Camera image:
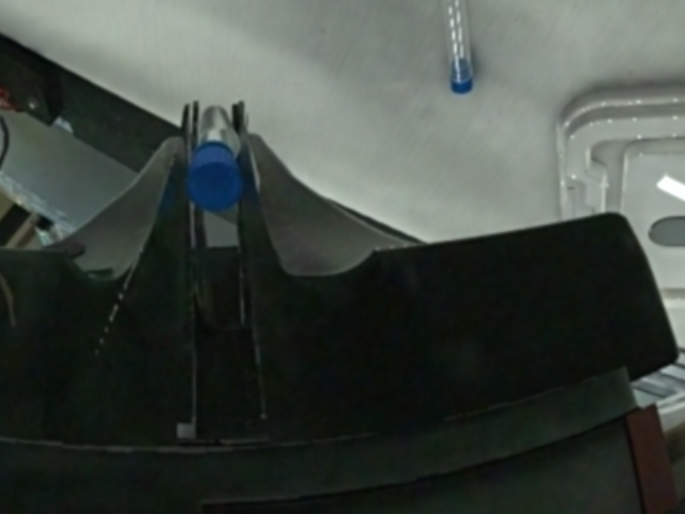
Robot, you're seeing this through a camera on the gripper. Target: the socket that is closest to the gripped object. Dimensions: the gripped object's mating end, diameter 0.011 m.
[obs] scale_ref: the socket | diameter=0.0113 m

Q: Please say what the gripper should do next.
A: Swing the gripped object's tail end 14.0 degrees up in the image, pivoting on its leading end. Shift the gripped object 2 mm right. Then guide it straight in.
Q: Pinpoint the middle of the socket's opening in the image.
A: (219, 145)
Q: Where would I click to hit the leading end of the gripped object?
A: (213, 157)
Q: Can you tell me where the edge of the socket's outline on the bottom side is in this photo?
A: (219, 164)
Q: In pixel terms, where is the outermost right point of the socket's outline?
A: (238, 145)
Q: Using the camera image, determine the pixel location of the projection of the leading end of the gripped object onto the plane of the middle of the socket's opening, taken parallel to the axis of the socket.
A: (211, 144)
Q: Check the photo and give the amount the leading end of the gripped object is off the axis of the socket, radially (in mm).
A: 2
